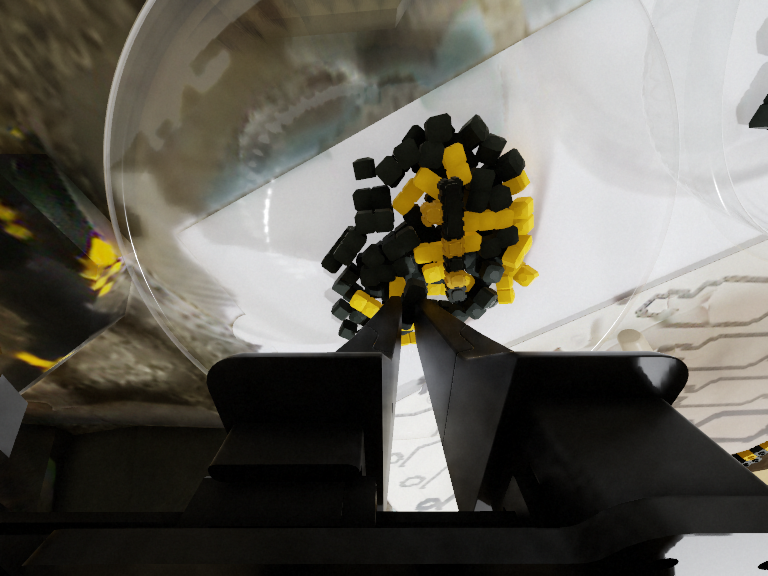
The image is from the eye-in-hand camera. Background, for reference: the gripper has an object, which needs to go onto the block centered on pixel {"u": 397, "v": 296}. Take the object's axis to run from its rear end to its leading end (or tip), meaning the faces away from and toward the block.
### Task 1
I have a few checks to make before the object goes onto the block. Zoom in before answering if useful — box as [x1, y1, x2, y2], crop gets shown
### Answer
[350, 250, 450, 350]
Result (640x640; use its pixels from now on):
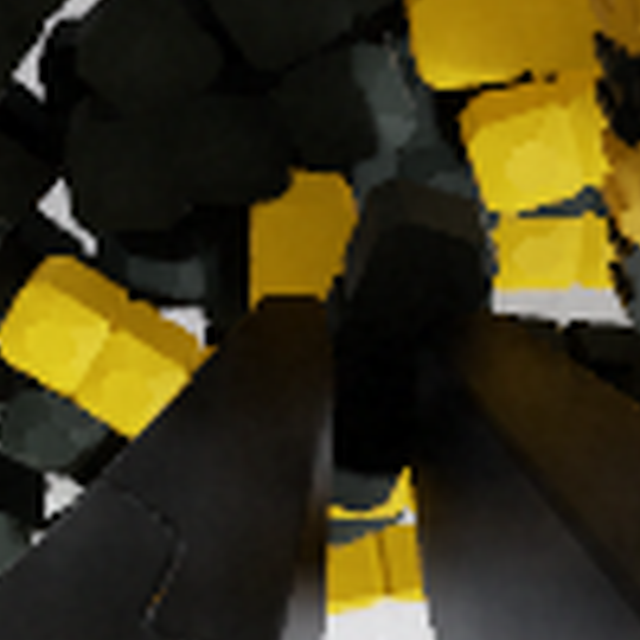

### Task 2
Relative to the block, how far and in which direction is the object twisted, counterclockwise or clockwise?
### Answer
It's twisted 17° clockwise.

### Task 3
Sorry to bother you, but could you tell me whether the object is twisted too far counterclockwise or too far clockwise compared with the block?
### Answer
Clockwise

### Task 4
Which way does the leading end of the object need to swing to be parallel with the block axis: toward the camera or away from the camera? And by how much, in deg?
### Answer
away, 1°

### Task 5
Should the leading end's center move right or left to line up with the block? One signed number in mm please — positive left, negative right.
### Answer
5

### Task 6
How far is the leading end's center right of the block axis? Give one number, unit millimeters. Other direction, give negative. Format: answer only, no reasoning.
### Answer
5
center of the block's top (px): [302, 295]
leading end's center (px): [375, 325]
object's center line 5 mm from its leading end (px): [381, 364]
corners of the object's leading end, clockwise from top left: [377, 170], [493, 205], [372, 464], [265, 435]
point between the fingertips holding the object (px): [351, 364]
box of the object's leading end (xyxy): [265, 170, 493, 464]
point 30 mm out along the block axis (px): [330, 555]
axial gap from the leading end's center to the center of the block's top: 5 mm
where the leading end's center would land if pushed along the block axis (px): [368, 290]
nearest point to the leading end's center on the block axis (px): [306, 330]
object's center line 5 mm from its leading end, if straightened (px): [381, 362]
